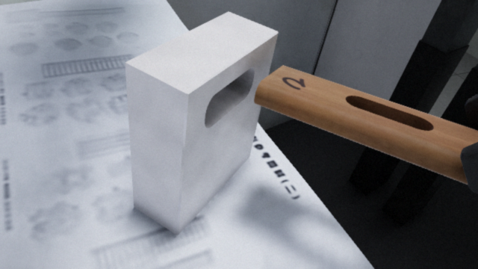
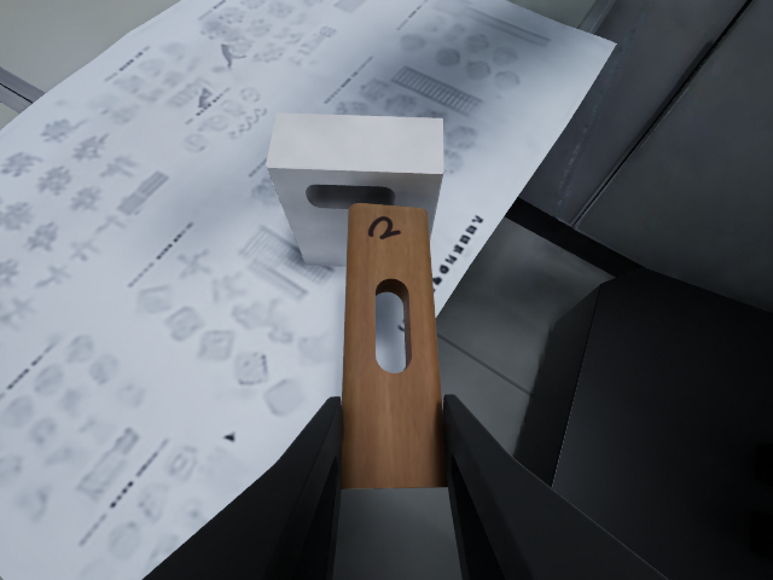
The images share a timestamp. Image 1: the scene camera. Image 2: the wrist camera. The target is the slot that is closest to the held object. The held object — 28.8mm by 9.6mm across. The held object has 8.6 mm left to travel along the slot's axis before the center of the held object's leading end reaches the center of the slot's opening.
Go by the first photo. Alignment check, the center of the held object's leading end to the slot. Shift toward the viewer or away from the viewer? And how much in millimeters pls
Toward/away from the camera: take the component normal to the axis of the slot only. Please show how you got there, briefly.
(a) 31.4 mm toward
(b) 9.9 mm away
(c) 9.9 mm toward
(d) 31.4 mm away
The first photo: leading end at [270, 83], slot at [231, 96]
The second photo: leading end at [388, 213], slot at [351, 197]
Let g be the gap along the axis, d the offset away from the first photo's camera, and s the offset downward in the first photo
s ≈ -10.9 mm
In the first photo it looks 11.5 mm out along the axis: 0.93 g + 0.38 d + 0.02 s = 11.5
In the second photo it looks 13.8 mm across the axis (right is positive): 0.88 d - 0.47 s = 13.8
Solving: g = 8.6 mm, d = 9.9 mm
=> c
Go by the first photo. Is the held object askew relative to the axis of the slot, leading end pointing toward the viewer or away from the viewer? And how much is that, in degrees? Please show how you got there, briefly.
If it were straight, the held object would be seen about 72° from end-on
It's seen about 73° from end-on
Its back end leans 73 - 72 = 1° away from the viewer, so its leading end points toward the viewer
=> Toward, 1 degree
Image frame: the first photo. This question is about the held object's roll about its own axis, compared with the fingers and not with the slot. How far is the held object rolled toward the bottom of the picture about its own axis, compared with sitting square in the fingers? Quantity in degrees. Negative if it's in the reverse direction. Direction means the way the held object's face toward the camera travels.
-9
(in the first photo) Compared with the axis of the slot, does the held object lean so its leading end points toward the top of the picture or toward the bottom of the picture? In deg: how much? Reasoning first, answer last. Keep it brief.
Leading end at [270, 83]
50 mm back along its center line: [398, 129]
If it were straight, that would be at [393, 140]
The difference has a component of 11.8 px toward the top of the picture
At about 2.9 px/mm, that's 11.8 / 2.9 = 4.1 mm
Its back end leans asin(4.1 / 50) = 5° that way, so its leading end points toward the bottom of the picture
=> Down, 5 degrees
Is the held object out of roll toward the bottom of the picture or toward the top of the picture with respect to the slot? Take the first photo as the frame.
Up
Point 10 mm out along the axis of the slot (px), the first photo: [253, 107]
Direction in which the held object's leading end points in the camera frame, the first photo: [-0.88, -0.37, 0.31]
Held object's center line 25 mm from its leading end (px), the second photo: [389, 274]
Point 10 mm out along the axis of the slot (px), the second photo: [348, 220]
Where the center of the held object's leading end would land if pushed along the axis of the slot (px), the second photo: [389, 194]
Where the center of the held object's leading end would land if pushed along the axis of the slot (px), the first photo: [251, 75]
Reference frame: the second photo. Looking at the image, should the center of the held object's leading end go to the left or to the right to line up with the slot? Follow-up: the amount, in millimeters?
Left, 14.1 mm
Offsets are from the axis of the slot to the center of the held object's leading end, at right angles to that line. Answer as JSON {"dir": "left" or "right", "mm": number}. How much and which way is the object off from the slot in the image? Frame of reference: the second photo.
{"dir": "right", "mm": 14.1}
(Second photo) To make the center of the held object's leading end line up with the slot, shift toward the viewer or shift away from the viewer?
Away
